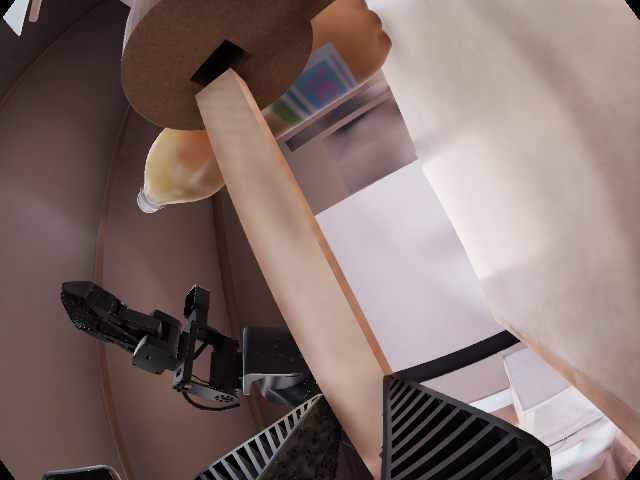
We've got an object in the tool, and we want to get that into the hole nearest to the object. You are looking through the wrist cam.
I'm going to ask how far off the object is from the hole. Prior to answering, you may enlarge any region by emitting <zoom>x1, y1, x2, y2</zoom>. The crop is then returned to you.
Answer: <zoom>110, 0, 370, 260</zoom>
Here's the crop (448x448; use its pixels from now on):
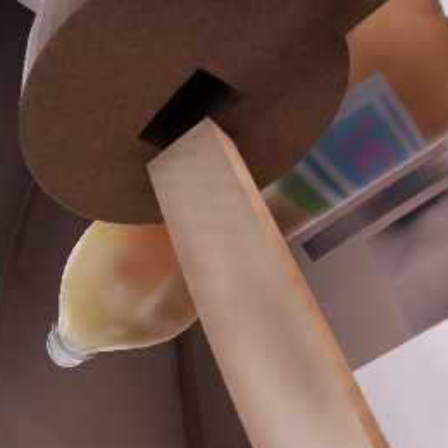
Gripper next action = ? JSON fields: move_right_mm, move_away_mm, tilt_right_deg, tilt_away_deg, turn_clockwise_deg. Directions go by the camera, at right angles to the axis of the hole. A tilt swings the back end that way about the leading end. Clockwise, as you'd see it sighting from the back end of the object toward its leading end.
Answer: {"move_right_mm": 3.0, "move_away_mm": -10.0, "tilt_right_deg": -3, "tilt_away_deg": 2, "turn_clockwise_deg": -14}
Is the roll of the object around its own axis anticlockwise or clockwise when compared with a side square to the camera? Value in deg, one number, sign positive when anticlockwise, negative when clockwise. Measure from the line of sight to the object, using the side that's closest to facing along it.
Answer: 19
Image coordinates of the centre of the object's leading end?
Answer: (190,152)
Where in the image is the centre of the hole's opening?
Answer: (191,115)
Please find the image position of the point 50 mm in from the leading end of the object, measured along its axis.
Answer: (258,310)
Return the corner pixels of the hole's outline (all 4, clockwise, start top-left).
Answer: (199,67), (247,96), (184,157), (136,138)
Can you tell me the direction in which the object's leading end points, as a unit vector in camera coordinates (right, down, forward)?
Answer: [-0.44, -0.88, 0.18]
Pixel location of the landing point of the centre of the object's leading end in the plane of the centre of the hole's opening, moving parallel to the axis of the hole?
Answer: (188,147)
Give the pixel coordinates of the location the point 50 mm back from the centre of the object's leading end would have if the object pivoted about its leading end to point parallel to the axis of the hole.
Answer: (249,318)
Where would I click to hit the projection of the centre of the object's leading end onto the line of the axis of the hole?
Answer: (192,120)
